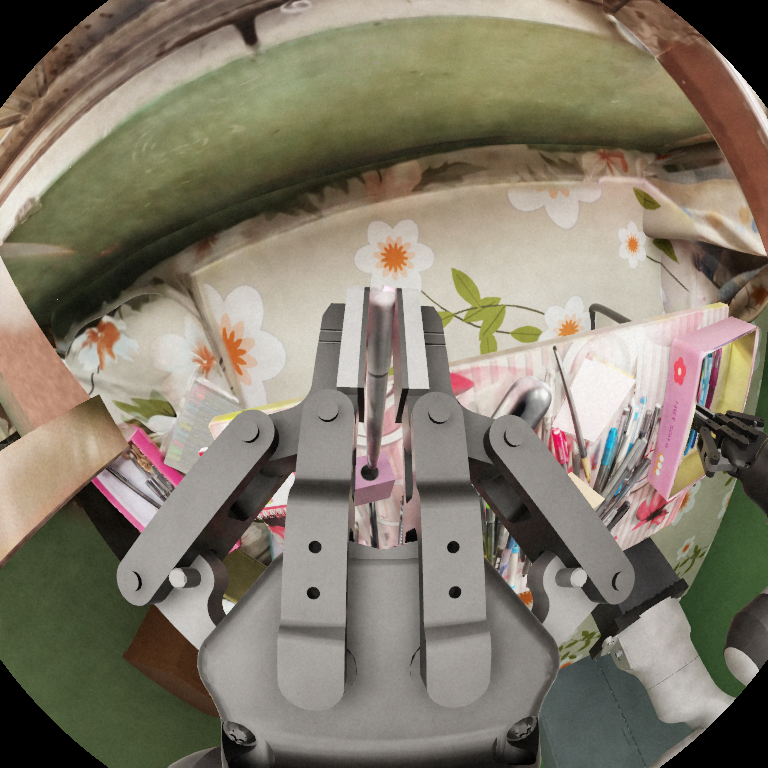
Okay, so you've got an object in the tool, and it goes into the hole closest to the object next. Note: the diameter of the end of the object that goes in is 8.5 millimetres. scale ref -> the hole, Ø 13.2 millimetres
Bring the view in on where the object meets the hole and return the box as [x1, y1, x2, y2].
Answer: [310, 430, 410, 530]
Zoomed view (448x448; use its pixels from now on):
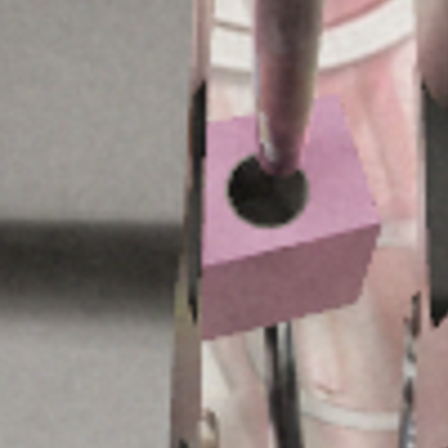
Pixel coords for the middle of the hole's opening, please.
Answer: (267, 189)
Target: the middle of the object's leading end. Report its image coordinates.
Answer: (280, 159)
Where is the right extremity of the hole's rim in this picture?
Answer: (307, 194)
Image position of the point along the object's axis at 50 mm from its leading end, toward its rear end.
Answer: (287, 33)
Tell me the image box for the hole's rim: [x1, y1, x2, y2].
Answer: [228, 154, 306, 226]
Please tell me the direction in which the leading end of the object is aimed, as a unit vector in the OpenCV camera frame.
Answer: [-0.05, 0.55, 0.83]
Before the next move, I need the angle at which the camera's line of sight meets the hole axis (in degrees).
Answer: 22 degrees
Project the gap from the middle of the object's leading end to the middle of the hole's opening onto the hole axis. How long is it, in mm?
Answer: 11.3 mm
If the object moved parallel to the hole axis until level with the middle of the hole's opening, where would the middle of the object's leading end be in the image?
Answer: (277, 185)
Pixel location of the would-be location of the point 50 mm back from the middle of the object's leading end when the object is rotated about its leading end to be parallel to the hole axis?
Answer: (299, 8)
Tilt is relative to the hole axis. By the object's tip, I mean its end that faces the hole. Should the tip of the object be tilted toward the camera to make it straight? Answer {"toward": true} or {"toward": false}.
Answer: {"toward": true}
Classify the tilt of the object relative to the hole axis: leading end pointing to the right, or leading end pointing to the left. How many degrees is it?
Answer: right, 1 degree
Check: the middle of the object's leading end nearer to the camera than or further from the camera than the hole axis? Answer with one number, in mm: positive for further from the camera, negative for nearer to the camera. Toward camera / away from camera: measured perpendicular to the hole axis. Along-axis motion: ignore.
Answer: 1.0
